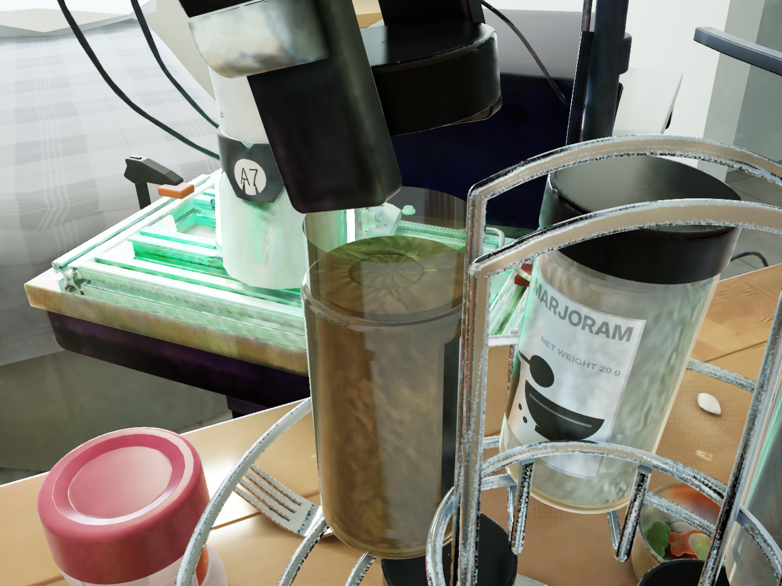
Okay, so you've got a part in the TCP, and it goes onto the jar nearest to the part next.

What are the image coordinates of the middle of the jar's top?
[392, 270]
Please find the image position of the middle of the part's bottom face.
[390, 104]
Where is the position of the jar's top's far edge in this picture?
[391, 235]
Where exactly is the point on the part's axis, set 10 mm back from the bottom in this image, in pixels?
[384, 55]
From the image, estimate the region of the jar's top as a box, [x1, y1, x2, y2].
[312, 235, 472, 313]
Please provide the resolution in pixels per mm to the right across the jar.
4.3
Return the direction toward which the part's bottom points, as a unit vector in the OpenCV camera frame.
[0.13, 0.87, 0.48]
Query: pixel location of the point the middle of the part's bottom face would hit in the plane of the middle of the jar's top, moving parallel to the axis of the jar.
[394, 270]
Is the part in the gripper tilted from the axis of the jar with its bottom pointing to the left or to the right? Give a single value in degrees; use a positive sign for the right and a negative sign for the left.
6.3
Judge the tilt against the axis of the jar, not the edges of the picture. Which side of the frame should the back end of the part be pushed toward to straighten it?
Right
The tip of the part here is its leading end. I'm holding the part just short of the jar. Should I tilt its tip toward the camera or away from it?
Away from the camera.
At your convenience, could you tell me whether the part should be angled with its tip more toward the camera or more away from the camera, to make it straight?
Away
